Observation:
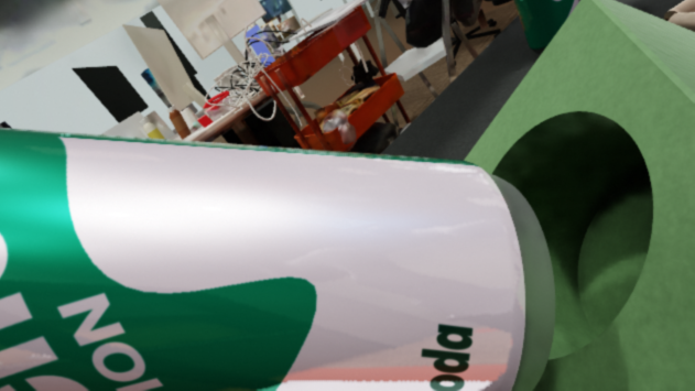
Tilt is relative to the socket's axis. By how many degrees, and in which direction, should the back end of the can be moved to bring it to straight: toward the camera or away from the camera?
2°, toward the camera
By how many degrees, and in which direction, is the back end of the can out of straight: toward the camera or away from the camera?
2°, away from the camera
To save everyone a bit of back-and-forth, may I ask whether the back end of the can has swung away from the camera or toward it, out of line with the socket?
Away
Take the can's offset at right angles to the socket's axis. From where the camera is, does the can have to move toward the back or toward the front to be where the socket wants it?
back
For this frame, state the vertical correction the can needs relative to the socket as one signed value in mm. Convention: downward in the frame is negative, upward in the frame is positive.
+14 mm
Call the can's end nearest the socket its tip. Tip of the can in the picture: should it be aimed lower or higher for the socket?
lower
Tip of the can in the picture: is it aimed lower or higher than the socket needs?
higher
